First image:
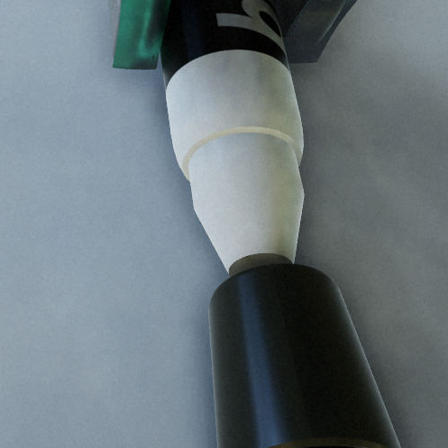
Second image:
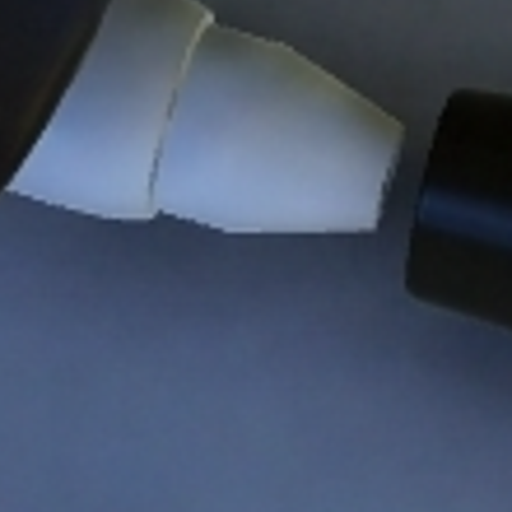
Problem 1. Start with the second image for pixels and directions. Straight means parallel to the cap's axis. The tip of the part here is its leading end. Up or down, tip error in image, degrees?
Down 3°

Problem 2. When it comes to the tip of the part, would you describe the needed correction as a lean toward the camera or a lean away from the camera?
Toward

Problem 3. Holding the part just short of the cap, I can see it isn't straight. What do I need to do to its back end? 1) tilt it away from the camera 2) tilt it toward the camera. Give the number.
1

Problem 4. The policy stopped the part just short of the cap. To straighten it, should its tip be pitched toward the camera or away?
Its tip should be pitched toward the camera.

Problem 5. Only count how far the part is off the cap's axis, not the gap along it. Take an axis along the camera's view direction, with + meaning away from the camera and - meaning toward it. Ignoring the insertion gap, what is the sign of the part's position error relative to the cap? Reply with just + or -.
-

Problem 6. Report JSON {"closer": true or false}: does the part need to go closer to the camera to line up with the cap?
{"closer": false}
